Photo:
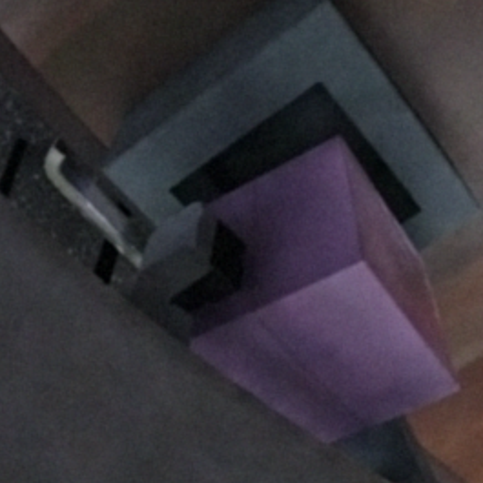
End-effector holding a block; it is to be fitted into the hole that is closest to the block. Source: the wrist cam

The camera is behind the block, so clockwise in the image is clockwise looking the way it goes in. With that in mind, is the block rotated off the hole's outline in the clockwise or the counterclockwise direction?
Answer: It's rotated off in the clockwise direction.
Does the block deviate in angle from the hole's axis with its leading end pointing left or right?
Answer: right
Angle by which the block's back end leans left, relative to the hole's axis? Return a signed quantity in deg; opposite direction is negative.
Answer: 3
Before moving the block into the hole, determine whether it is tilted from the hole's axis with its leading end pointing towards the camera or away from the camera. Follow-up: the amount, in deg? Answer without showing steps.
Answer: towards, 3°
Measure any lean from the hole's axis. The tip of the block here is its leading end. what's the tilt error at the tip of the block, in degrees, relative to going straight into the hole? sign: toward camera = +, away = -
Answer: +3°
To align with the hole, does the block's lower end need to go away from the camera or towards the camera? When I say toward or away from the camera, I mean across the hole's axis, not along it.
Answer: towards
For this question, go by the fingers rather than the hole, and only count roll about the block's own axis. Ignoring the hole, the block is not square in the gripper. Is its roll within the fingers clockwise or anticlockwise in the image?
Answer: Clockwise
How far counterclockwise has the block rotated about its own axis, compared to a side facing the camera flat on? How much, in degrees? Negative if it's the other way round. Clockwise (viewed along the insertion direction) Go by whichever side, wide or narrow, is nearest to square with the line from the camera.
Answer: 28
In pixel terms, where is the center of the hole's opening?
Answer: (298, 201)
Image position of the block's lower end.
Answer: (304, 240)
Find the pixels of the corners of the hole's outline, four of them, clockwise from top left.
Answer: (168, 190), (320, 80), (422, 210), (281, 301)
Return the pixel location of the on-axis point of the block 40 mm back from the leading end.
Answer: (312, 347)
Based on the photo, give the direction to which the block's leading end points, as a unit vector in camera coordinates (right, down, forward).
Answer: [-0.05, -0.42, 0.91]
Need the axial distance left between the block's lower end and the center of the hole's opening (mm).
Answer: 5 mm
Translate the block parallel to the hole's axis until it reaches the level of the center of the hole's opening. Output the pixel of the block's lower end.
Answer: (303, 231)
